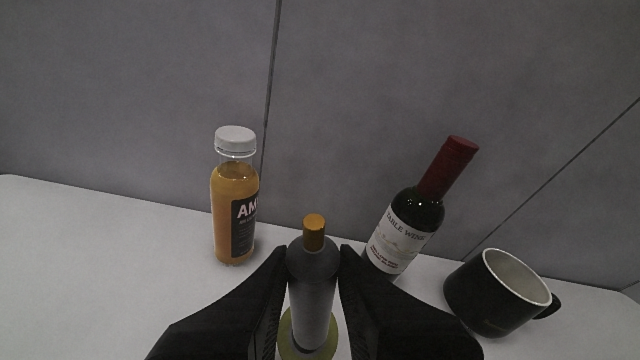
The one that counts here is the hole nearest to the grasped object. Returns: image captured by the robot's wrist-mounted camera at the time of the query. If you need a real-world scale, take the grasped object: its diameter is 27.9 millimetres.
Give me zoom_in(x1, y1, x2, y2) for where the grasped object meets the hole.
zoom_in(230, 220, 360, 350)
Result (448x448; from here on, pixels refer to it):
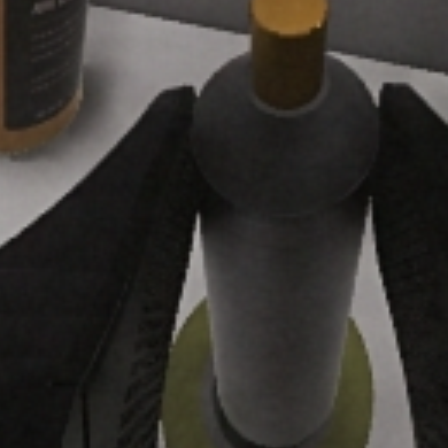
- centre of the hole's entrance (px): (268, 388)
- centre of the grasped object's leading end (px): (277, 373)
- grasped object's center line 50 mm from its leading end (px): (280, 273)
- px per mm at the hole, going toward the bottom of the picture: 4.8
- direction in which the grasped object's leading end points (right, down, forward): [-0.04, 0.80, 0.59]
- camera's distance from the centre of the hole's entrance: 22.7 cm
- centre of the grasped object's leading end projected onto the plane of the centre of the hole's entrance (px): (276, 386)
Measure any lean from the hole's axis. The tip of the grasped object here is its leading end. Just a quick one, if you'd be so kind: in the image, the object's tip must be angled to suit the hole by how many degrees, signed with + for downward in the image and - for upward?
-11°
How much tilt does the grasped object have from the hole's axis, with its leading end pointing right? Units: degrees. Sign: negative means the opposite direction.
1
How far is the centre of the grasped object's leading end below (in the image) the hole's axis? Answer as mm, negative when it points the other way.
0
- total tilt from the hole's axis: 11 deg
